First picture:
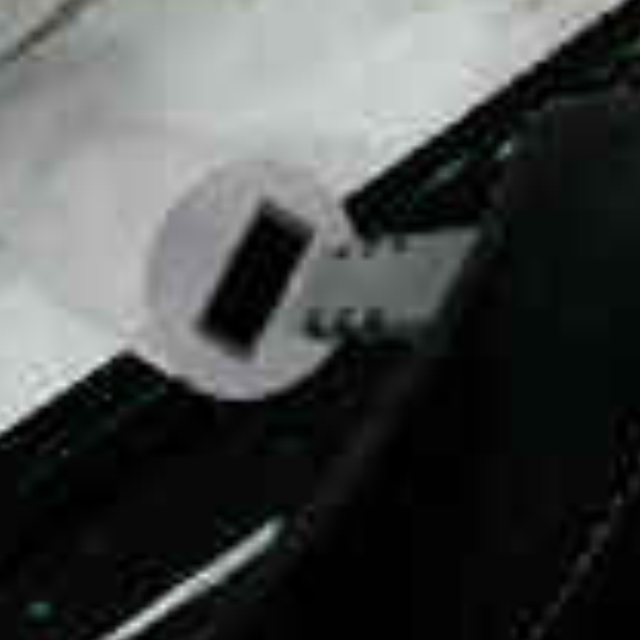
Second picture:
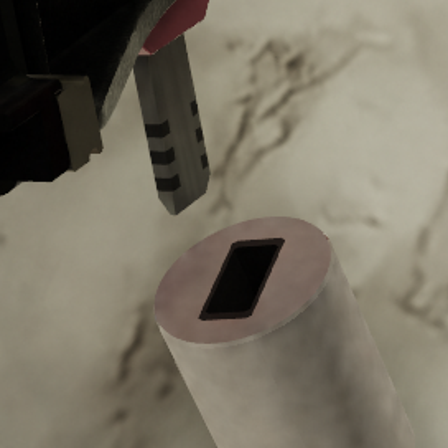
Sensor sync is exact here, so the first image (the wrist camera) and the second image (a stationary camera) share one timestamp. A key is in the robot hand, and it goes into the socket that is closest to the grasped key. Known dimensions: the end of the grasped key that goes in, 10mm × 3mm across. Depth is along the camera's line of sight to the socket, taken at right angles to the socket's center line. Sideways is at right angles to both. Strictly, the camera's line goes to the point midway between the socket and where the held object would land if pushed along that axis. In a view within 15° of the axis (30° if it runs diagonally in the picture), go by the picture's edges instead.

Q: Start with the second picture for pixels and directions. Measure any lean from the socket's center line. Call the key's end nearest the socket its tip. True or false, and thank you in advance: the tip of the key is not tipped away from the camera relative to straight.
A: True

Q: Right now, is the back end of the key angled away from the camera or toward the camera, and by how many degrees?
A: Away from the camera, 13.0 degrees

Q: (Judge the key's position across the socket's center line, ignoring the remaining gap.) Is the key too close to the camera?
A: No.

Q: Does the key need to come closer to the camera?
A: Yes.

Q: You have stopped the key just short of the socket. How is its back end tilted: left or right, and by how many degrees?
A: Right, 13.1°

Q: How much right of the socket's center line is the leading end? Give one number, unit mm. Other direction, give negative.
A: -2

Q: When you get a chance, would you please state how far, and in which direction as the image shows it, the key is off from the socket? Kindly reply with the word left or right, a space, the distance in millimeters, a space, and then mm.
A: left 2 mm

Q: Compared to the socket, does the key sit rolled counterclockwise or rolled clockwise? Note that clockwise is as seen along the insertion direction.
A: clockwise

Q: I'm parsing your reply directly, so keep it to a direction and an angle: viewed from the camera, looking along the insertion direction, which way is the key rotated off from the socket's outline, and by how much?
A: clockwise 7.5°

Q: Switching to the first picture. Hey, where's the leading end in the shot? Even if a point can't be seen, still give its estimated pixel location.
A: (302, 294)

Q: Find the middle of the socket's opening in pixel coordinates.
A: (255, 280)

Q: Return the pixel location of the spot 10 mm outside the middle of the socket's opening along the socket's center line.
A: (302, 299)

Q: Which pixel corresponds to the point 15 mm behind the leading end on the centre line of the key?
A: (411, 285)

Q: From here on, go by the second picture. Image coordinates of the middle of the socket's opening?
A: (241, 278)

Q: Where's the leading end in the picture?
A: (188, 205)

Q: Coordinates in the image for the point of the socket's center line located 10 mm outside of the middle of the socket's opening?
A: (217, 226)

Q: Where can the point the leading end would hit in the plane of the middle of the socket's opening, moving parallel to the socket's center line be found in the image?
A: (223, 279)

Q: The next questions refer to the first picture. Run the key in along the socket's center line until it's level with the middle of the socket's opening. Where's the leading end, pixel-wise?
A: (235, 268)

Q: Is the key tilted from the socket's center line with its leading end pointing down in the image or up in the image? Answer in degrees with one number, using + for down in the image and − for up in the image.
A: 17.3
